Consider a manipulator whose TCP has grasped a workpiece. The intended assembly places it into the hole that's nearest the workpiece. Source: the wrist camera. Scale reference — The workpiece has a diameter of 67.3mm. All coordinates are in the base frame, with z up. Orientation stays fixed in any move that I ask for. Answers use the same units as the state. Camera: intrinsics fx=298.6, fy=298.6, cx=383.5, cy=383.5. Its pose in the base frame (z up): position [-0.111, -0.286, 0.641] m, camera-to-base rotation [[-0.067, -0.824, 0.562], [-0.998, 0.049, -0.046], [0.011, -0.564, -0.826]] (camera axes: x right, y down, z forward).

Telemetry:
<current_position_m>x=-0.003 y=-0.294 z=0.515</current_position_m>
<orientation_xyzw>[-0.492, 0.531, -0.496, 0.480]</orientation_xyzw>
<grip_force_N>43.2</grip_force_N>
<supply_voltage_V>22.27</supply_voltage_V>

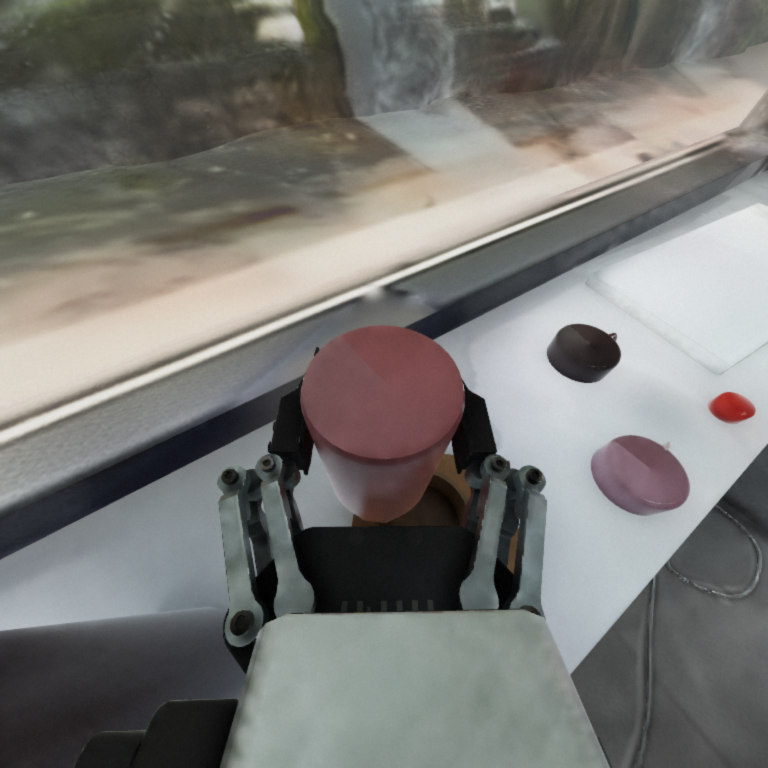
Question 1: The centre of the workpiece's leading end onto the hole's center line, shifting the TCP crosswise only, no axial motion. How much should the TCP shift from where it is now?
x=-0.026 y=-0.032 z=0.000
